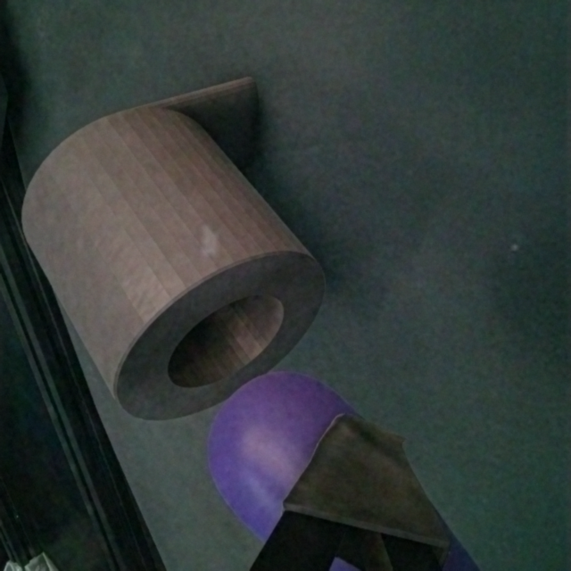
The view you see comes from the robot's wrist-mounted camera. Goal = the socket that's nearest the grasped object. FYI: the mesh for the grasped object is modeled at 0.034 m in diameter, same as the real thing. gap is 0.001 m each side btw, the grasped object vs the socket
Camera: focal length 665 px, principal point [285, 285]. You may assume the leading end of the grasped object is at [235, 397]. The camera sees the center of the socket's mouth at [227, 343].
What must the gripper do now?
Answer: Tilt the grasped object's back end 10° left and 5° towards the camera, pivoting on its leading end. Move the grasped object 6 mm right and 18 mm away from the camera. Then push it straight in.
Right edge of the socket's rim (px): [282, 305]
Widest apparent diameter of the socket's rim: 134 px
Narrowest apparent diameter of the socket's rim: 62 px
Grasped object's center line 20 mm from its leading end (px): [295, 460]
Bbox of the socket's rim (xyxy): [168, 295, 283, 387]
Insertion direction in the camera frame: [-0.55, -0.69, 0.48]
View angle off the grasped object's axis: 72°
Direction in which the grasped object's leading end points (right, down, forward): [-0.69, -0.62, 0.37]
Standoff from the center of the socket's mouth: 22 mm
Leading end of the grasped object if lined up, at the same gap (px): [271, 406]
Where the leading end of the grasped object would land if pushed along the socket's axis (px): [189, 329]
